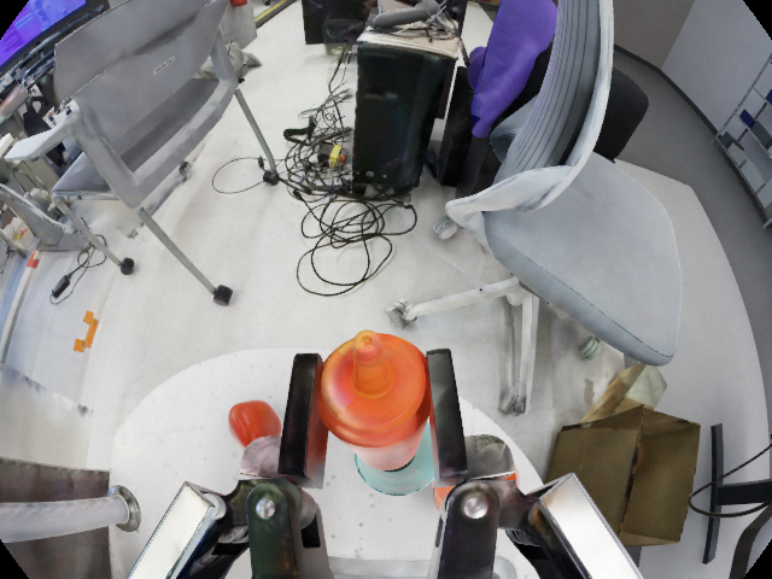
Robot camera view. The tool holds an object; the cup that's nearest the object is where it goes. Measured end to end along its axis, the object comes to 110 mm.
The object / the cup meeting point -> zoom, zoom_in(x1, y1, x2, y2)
zoom_in(270, 370, 450, 550)
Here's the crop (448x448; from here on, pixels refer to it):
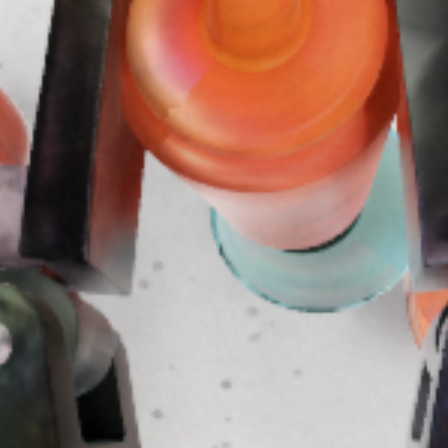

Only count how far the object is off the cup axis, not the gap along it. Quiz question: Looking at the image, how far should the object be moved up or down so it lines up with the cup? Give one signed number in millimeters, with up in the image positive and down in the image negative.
-8.8 mm

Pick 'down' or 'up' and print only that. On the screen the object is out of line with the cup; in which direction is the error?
up

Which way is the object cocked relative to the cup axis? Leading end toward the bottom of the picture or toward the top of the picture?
down

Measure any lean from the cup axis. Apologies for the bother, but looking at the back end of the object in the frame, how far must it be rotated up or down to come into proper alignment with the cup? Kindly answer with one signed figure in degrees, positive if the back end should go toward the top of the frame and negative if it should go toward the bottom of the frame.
-7°

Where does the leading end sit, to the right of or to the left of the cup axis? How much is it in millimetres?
7.2 mm left

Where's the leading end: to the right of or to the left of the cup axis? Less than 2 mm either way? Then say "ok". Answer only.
left

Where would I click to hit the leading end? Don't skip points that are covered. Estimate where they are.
[290, 172]

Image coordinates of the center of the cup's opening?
[322, 210]

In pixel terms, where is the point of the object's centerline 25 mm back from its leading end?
[288, 158]

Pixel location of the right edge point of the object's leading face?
[371, 170]

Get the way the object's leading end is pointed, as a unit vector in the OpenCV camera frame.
[0.02, 0.55, 0.84]

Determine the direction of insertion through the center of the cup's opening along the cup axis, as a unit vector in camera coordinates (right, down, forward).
[-0.05, 0.45, 0.89]

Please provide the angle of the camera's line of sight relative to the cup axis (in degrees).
6

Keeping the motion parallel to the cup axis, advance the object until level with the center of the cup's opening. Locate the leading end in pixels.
[289, 171]
